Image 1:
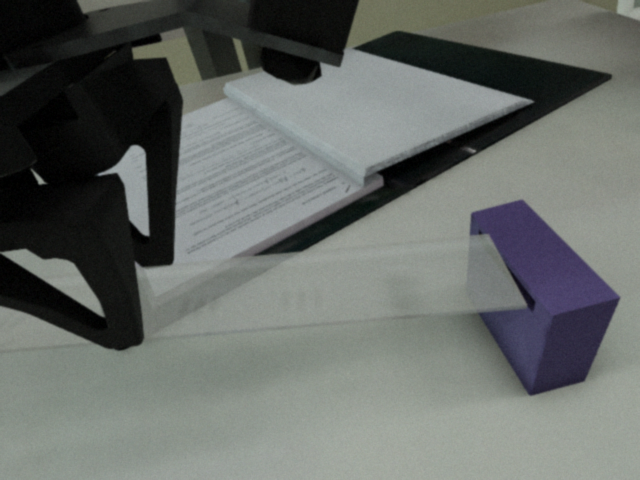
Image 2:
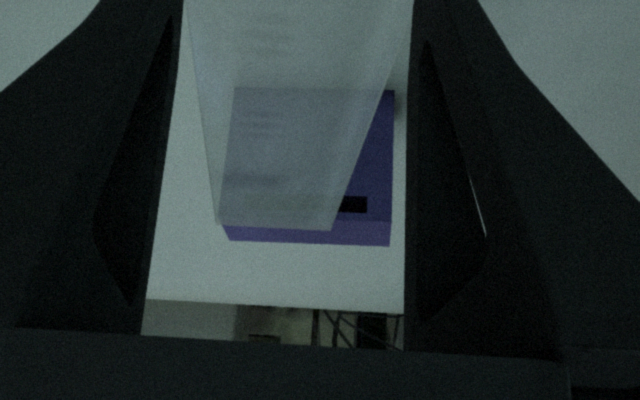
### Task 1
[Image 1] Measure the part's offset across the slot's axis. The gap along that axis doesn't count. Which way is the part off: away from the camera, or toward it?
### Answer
toward

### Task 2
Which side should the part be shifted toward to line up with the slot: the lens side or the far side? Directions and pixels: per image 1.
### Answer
the far side

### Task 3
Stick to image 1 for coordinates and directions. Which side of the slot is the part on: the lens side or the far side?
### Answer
the lens side

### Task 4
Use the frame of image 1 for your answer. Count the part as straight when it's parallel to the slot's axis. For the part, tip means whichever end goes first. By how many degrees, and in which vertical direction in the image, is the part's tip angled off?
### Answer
10° down

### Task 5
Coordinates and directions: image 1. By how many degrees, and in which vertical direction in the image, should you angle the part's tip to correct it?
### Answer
10° up

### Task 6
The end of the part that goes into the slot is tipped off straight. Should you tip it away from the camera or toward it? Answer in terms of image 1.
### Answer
away

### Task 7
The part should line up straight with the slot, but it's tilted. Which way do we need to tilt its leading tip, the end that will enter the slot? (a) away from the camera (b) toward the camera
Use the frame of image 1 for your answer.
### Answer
a

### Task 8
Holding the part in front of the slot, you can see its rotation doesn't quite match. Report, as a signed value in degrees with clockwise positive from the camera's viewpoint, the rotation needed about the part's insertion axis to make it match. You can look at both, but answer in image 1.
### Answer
+2 degrees
